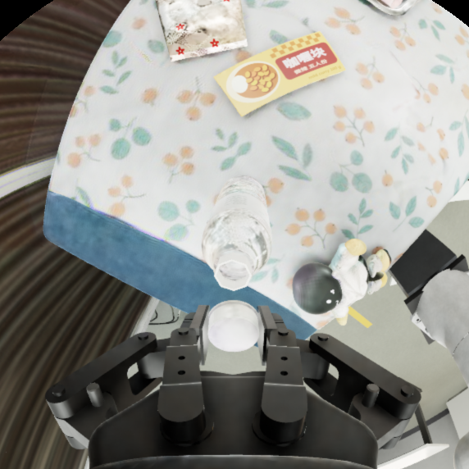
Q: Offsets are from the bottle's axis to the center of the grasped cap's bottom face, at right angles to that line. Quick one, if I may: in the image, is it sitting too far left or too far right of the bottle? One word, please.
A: right

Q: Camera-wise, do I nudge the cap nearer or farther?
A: nearer

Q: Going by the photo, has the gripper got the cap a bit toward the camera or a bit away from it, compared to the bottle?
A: A bit away from the camera, 11.7 mm.

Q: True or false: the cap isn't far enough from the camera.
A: False
